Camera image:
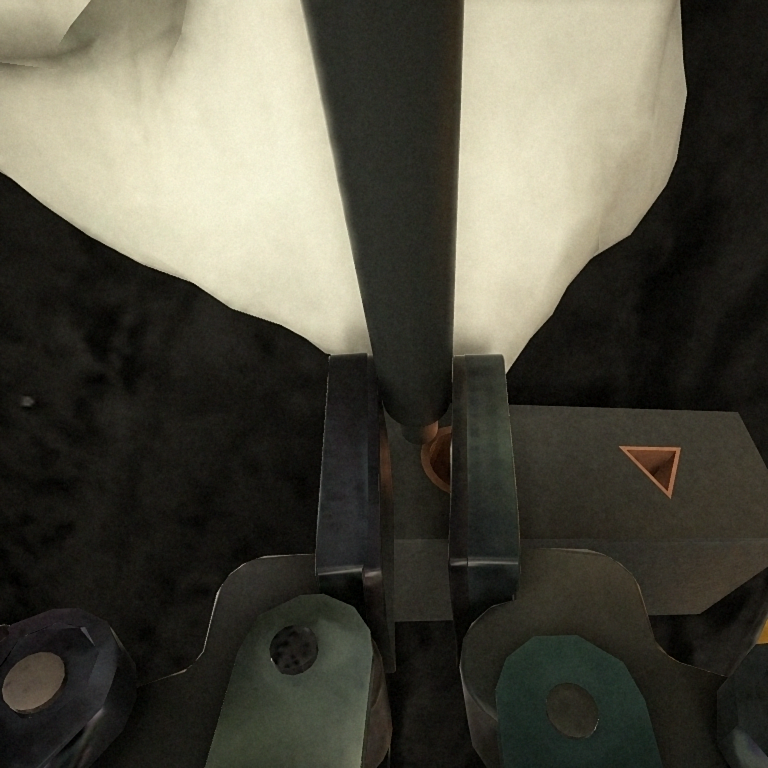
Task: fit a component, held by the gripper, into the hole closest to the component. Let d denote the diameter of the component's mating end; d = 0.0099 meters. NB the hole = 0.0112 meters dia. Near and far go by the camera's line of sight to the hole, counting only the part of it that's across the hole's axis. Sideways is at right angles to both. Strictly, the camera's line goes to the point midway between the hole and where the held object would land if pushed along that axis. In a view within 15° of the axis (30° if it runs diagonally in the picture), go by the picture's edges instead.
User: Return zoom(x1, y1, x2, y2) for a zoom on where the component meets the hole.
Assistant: zoom(190, 220, 560, 590)
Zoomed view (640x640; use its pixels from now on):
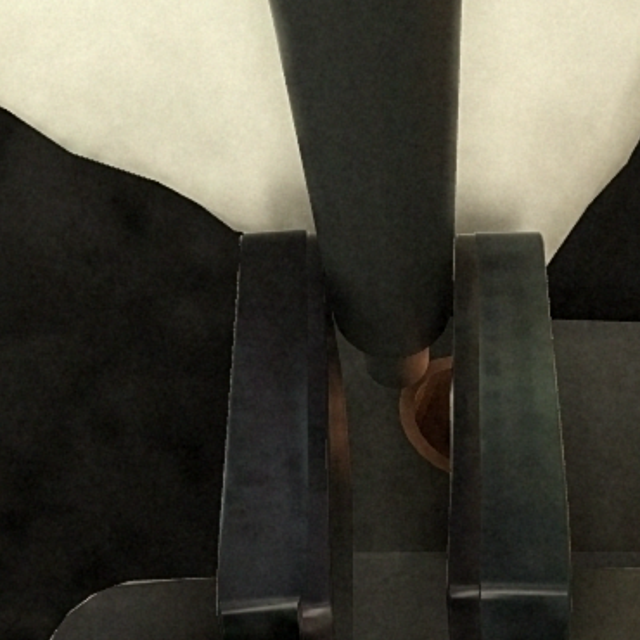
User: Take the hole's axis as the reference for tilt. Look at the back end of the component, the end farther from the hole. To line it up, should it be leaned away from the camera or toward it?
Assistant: Away
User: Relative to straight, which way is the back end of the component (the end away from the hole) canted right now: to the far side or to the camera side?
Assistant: Camera side
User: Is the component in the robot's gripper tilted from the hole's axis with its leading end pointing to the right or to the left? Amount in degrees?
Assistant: Right, 7.0°
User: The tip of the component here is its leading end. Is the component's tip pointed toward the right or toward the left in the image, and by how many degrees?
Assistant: Toward the right, 7.0°
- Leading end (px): (396, 358)
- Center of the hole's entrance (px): (471, 415)
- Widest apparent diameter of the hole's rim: 119 px
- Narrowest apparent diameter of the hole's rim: 94 px
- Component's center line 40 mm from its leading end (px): (377, 126)
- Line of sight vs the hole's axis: 36.3°
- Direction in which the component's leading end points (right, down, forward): [0.08, 0.42, 0.90]
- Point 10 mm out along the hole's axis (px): (498, 354)
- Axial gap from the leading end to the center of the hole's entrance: 4 mm
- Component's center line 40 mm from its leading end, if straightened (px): (511, 13)
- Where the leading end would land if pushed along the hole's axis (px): (388, 382)
